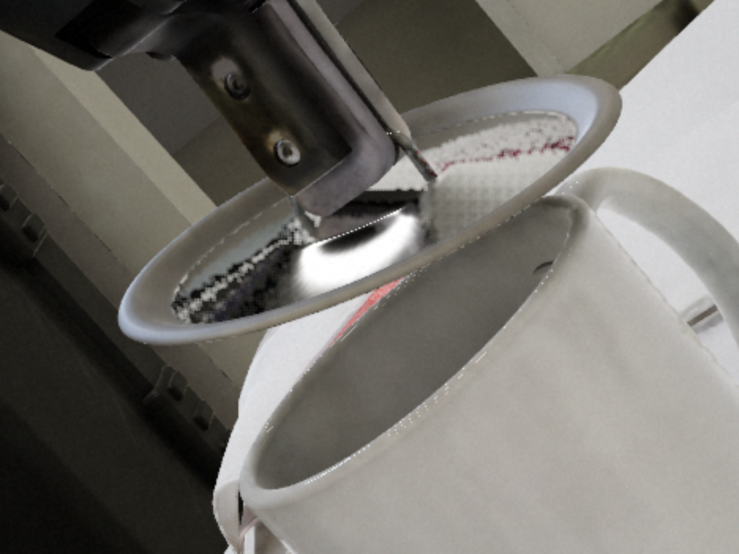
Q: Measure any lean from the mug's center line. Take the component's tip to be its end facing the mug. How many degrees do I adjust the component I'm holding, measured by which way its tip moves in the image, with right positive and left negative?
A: 15°

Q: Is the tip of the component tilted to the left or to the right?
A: The tip is tilted to the left.

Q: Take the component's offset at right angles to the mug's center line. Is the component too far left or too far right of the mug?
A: right

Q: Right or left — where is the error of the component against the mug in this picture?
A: Right

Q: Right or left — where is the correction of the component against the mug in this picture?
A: Left

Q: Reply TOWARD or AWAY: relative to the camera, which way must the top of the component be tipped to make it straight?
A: AWAY

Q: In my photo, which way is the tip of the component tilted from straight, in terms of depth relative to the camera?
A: Away from the camera

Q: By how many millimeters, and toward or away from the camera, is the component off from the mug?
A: 8 mm away from the camera.

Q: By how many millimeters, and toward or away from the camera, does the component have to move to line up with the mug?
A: 8 mm toward the camera.
